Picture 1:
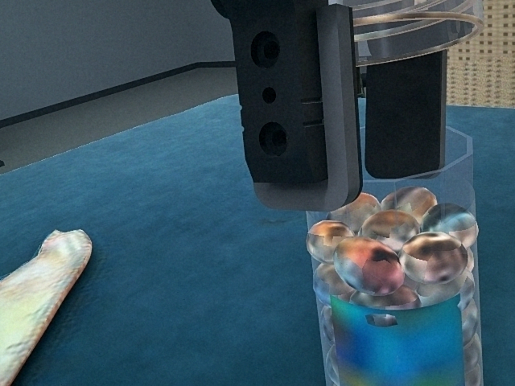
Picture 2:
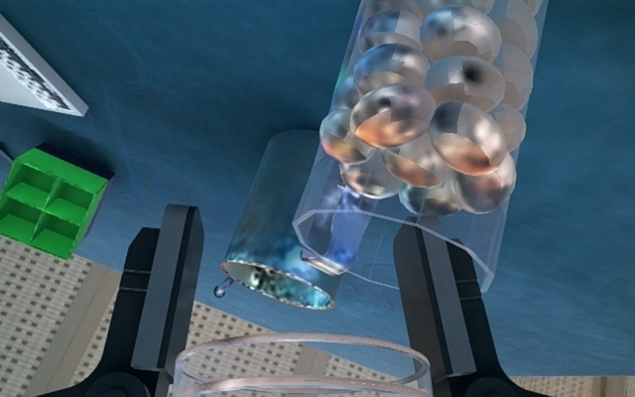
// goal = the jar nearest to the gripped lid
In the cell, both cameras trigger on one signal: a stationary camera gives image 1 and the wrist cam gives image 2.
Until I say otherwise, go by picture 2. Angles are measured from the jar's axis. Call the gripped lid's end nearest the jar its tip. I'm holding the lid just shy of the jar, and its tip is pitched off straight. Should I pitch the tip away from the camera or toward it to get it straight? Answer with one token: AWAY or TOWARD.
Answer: TOWARD
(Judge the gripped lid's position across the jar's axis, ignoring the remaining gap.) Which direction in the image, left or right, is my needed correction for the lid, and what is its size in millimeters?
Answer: Right, 11.5 mm
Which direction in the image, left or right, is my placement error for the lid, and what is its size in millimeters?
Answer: Left, 11.5 mm
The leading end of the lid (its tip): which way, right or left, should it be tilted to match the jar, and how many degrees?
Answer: Right, 17°
